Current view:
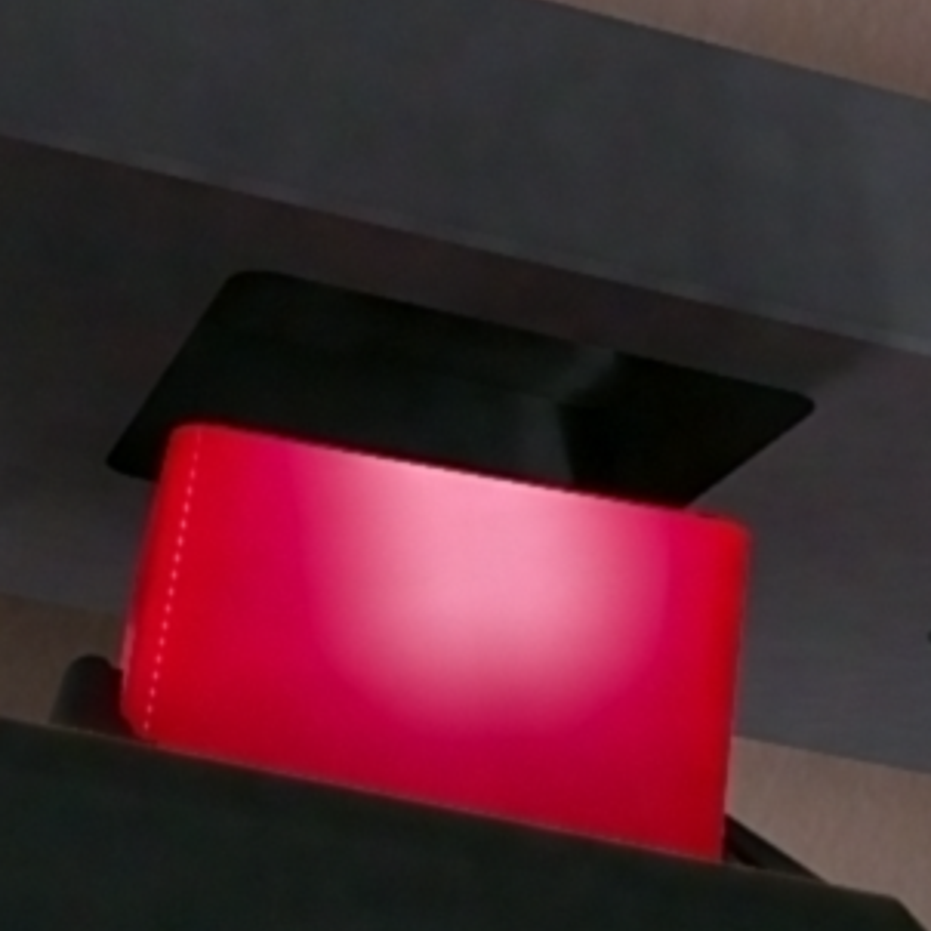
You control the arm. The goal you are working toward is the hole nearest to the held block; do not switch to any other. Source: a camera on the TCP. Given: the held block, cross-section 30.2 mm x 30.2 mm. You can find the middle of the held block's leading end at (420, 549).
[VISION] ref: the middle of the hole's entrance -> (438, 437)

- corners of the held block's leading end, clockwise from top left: (175, 415), (758, 521), (619, 657), (137, 571)
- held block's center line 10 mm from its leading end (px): (396, 724)
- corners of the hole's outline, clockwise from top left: (237, 263), (830, 400), (595, 573), (98, 469)
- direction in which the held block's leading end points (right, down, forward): [0.14, -0.91, 0.39]
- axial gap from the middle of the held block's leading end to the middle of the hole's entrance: 6.8 mm
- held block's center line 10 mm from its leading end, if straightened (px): (403, 723)
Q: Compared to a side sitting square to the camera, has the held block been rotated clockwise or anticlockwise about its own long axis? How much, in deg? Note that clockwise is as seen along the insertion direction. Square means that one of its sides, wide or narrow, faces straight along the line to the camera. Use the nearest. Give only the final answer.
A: clockwise, 7°
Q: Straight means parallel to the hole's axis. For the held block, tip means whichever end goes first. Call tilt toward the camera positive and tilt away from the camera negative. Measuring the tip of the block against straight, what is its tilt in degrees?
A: +3°
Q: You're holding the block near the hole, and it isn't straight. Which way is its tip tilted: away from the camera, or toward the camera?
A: toward
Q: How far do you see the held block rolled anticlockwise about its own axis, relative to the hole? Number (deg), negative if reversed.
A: +9
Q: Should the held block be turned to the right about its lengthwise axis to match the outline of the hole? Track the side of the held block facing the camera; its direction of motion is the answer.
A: yes
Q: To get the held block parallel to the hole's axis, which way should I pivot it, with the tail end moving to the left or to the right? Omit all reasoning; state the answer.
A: right
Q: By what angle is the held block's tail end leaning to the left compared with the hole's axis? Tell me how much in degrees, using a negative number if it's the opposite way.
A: +2
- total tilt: 3°
